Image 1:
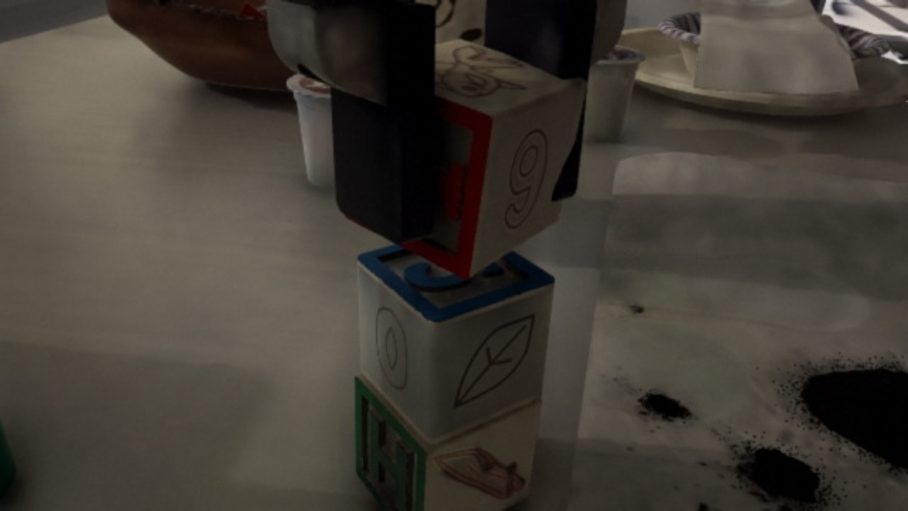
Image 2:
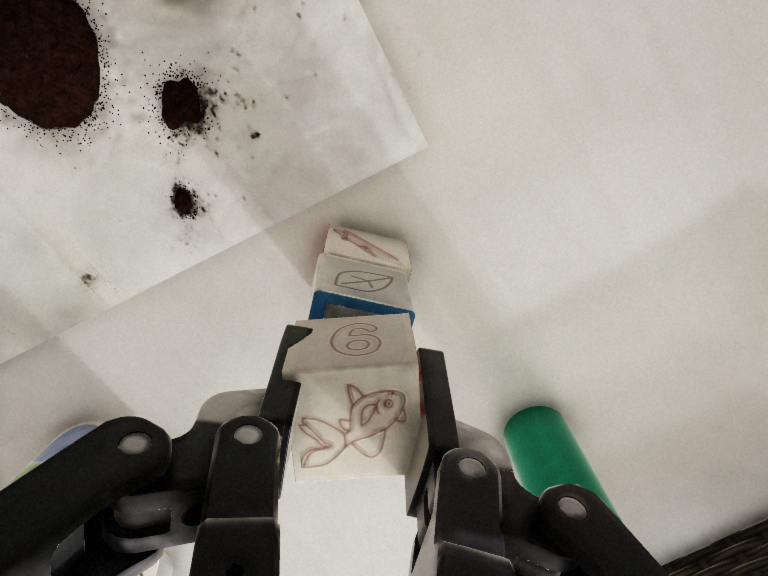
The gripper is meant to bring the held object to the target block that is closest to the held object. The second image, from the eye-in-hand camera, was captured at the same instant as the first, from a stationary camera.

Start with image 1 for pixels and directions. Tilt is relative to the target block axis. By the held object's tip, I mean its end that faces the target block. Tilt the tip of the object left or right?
Right

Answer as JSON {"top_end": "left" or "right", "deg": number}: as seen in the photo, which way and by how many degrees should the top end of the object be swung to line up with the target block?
{"top_end": "left", "deg": 4}

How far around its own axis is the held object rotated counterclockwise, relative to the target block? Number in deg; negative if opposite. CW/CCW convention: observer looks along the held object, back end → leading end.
+18

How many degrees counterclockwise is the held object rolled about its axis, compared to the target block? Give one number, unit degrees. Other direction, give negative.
+18

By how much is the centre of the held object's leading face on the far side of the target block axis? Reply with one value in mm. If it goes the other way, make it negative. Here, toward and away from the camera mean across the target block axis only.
0

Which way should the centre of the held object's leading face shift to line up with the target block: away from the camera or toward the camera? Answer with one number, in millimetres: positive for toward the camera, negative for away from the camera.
0

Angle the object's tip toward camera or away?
toward

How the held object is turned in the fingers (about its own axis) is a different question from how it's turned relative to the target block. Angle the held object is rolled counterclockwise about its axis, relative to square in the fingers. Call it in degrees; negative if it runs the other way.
+15
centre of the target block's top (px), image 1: [454, 266]
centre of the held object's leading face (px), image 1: [453, 221]
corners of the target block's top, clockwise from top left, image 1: [353, 254], [472, 222], [559, 278], [432, 322]
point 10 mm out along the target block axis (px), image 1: [456, 221]
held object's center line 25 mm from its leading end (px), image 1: [469, 97]
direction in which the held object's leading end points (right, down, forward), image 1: [-0.11, 0.85, 0.52]
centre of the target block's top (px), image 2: [354, 345]
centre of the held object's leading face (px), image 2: [356, 365]
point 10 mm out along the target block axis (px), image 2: [354, 363]
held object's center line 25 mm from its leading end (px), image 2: [355, 414]
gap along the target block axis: 10 mm
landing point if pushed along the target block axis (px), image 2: [356, 346]
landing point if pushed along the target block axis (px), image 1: [451, 267]

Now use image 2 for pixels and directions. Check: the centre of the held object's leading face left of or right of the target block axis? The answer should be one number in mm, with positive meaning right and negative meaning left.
+1

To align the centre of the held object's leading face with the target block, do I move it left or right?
left
